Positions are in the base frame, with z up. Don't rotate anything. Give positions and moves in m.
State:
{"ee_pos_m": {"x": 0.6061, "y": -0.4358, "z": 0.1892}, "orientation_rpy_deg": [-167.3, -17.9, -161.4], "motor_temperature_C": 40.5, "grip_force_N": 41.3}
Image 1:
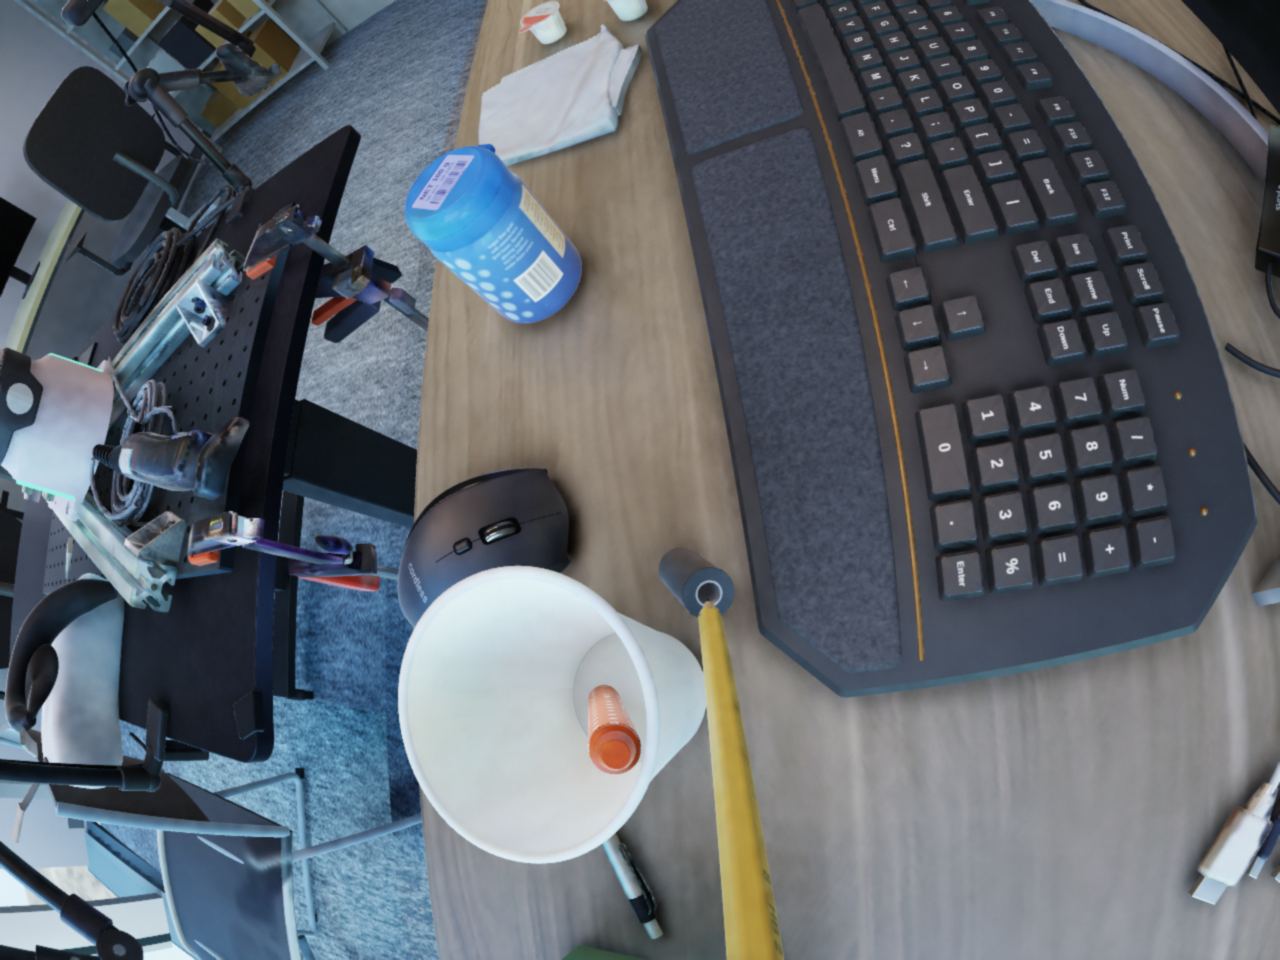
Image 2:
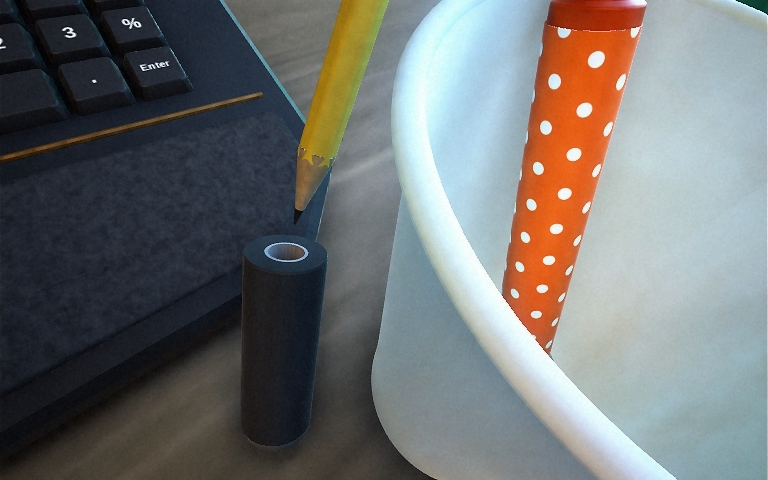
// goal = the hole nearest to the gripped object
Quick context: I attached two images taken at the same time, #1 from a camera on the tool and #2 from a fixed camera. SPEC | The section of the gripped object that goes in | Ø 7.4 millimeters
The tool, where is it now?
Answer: {"x": 0.6061, "y": -0.4358, "z": 0.1892}
